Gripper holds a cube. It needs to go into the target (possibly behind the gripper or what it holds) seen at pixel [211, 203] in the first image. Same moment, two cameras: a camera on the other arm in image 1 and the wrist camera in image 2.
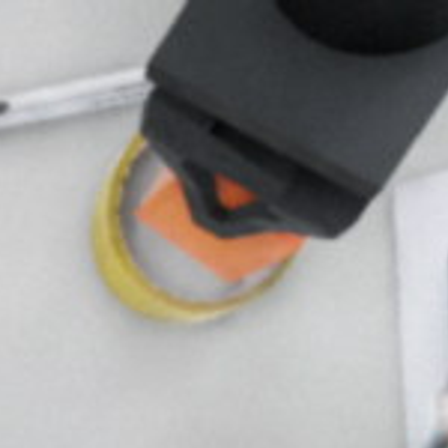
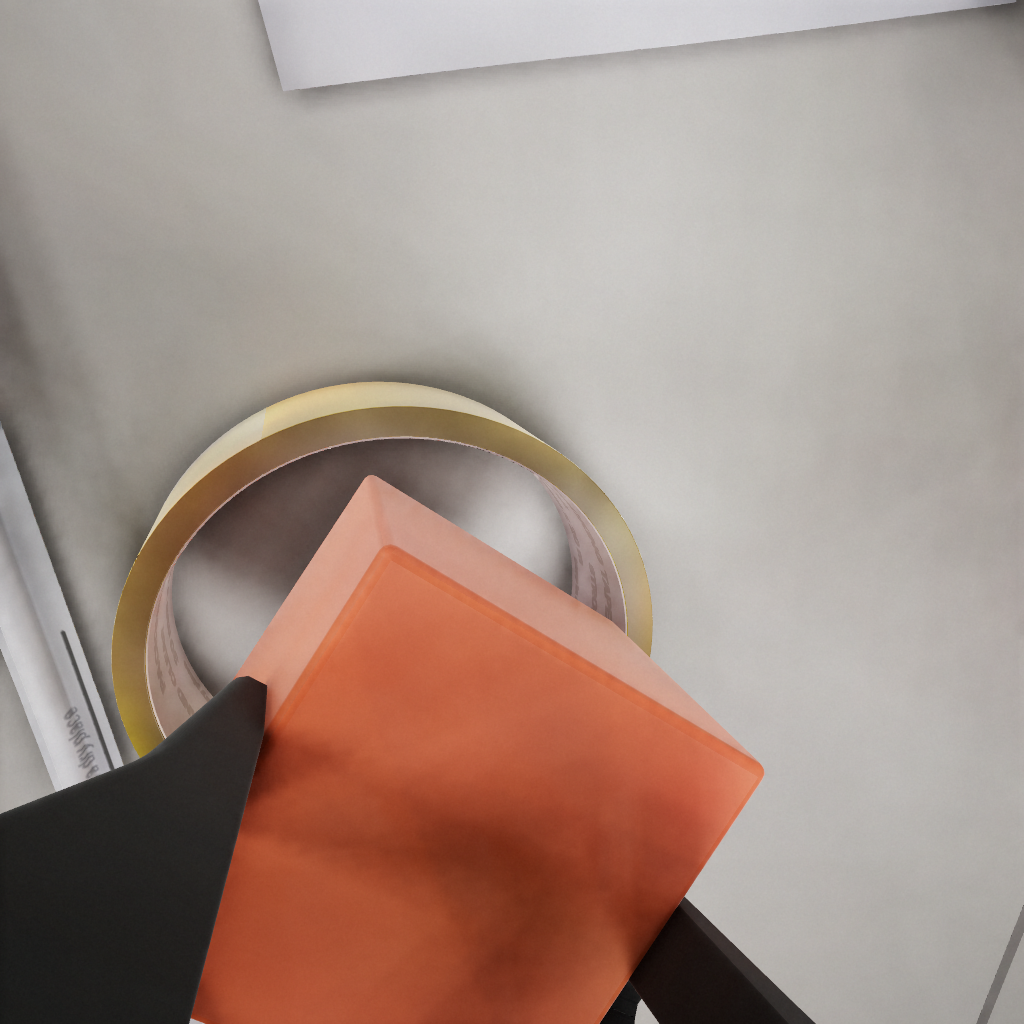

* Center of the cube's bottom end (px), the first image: [214, 201]
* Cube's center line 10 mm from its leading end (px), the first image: [226, 191]
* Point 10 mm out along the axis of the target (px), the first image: [220, 195]
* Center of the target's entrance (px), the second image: [401, 658]
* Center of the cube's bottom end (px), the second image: [411, 683]
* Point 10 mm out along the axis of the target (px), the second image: [408, 687]
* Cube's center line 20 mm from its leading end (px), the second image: [423, 740]
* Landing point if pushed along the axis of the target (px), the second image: [407, 665]
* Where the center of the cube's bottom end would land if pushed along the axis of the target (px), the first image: [208, 206]
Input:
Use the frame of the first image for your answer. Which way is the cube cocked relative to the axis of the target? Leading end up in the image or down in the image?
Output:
Down
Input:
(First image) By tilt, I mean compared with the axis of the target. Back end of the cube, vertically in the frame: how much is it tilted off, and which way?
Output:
1.9°, up
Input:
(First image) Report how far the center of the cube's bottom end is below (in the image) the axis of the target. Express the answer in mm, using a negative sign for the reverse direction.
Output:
0.9
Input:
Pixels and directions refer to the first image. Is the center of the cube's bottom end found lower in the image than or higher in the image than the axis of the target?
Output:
Lower
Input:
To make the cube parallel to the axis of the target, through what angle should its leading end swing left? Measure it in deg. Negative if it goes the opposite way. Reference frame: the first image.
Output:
-5.8
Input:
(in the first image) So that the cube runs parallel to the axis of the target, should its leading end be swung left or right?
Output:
Right
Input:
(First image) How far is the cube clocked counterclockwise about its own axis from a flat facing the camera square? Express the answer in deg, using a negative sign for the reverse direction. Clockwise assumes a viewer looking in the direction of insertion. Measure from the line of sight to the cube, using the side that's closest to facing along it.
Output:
19.9
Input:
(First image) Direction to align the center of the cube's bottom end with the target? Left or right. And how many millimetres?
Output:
1.3 mm right
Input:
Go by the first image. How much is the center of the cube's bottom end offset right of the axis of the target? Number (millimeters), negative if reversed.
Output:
-1.3
